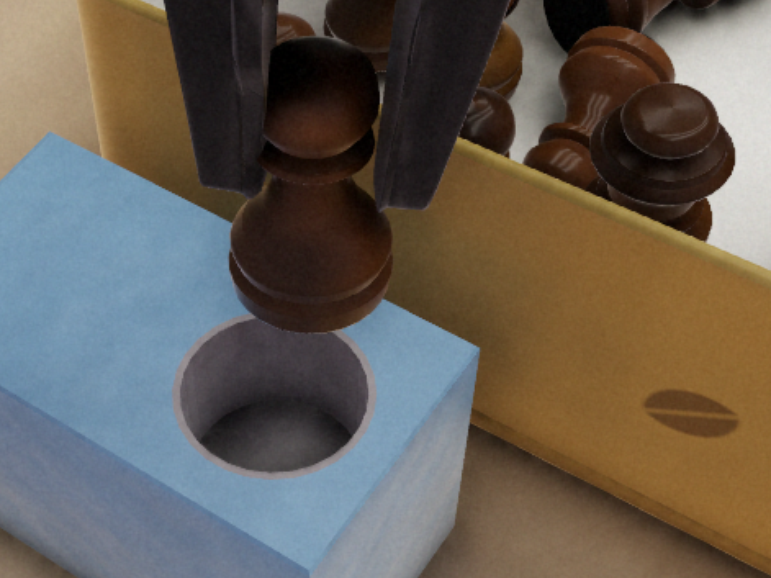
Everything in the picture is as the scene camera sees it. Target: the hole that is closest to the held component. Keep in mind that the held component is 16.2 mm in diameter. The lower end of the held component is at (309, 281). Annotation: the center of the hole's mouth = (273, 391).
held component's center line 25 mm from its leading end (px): (314, 83)
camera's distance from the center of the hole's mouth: 17.1 cm
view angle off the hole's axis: 34.1°
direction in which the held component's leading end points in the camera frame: [0.06, 0.66, 0.75]
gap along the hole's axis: 17.5 mm
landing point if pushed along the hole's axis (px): (310, 380)
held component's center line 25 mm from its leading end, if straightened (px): (308, 105)
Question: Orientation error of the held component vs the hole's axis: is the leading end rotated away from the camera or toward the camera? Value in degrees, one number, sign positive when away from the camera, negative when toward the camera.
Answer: -6.6
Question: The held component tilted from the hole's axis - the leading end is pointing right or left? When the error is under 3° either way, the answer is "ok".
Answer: ok
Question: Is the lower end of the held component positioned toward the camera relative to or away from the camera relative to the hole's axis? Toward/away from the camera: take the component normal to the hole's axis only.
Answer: away
